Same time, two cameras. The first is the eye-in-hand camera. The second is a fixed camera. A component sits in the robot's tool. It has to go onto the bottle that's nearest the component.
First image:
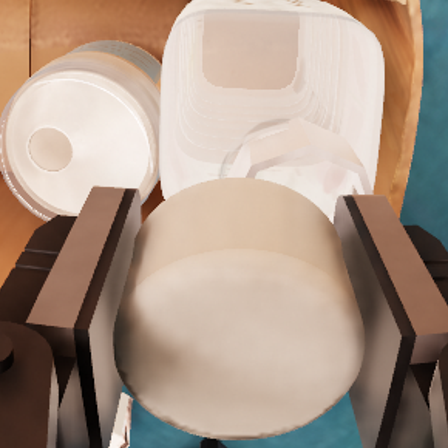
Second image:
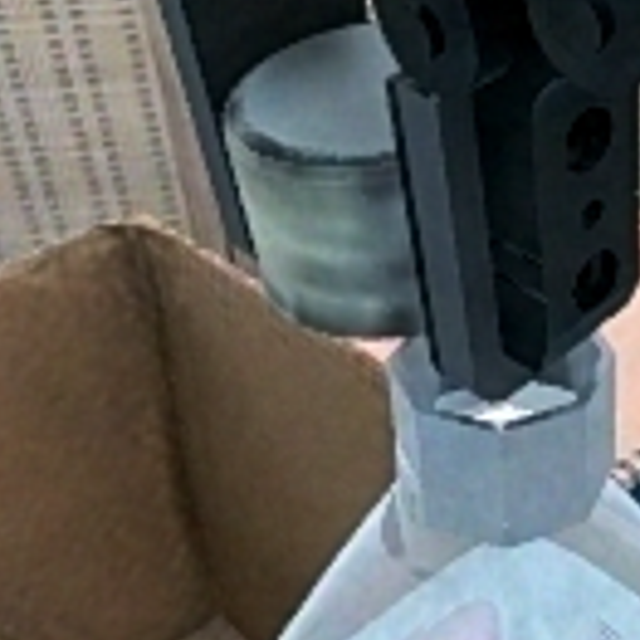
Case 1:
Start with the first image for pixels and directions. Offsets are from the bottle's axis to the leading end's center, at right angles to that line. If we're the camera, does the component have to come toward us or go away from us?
toward us

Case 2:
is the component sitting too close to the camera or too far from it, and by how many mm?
too far from the camera, 1.6 mm
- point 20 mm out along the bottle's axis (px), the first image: (320, 278)
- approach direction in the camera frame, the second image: [0.04, 0.83, 0.56]
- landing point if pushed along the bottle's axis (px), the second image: (412, 331)
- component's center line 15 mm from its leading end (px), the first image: (238, 334)

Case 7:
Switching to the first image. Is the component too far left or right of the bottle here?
left
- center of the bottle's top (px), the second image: (500, 355)
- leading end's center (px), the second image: (402, 248)
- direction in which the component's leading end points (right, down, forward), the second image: [0.09, 0.79, 0.60]
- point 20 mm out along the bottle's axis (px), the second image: (490, 207)
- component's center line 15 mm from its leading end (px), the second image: (381, 135)
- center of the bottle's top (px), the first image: (304, 220)

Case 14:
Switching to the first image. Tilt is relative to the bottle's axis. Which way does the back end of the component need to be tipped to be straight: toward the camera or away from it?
The back end needs to be tipped toward the camera.

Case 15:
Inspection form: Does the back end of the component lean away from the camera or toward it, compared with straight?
The back end leans 4° away from the camera.
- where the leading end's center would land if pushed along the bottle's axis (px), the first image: (236, 238)
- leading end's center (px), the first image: (237, 272)

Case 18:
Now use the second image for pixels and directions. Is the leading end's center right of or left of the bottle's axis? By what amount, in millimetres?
left, 10.0 mm

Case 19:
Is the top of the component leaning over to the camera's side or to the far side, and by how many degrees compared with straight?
To the camera's side, 3 degrees.
